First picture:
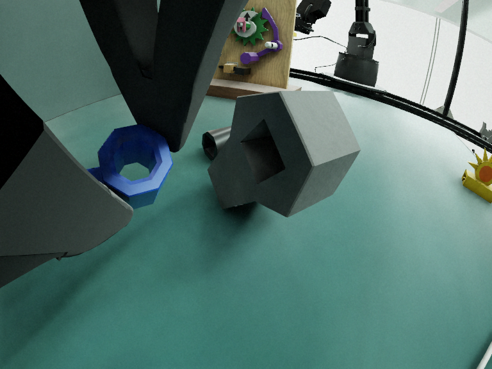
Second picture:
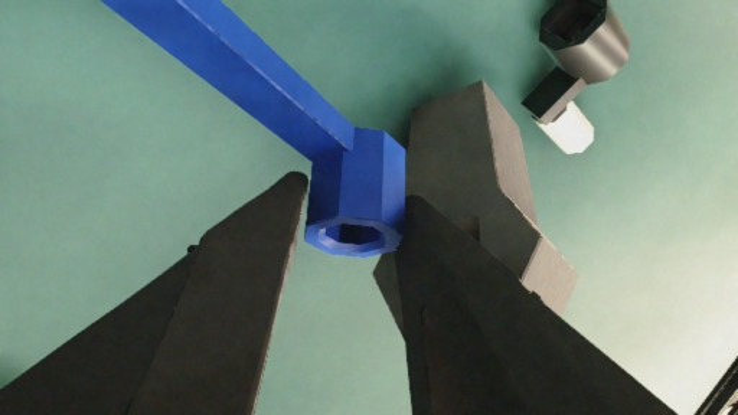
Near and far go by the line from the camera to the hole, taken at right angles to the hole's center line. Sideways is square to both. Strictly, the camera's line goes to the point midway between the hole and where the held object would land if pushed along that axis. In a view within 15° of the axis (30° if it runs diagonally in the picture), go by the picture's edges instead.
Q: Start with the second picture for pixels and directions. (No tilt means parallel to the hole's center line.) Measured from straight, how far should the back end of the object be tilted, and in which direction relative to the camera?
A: 2.3°, away from the camera
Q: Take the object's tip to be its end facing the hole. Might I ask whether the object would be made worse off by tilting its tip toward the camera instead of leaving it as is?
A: No
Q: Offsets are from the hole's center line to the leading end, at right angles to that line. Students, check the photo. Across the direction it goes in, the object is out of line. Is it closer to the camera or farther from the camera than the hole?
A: Closer
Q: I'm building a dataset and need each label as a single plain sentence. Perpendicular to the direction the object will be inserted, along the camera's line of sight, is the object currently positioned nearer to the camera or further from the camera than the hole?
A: It is positioned nearer to the camera.
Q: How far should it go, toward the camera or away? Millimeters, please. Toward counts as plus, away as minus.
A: -5.3 mm
